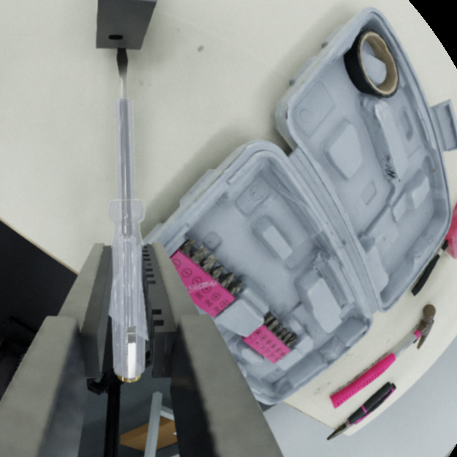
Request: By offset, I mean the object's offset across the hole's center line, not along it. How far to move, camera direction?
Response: 6.8 mm toward the camera.

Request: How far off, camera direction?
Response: 6.8 mm too far from the camera.

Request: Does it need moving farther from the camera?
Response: No.

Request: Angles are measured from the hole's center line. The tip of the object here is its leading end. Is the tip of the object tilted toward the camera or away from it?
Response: toward

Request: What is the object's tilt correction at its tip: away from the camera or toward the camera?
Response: The tip needs 2° away from the camera.

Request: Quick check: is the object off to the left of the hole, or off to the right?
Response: It's off to the right.

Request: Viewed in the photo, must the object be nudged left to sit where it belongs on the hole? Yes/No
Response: Yes
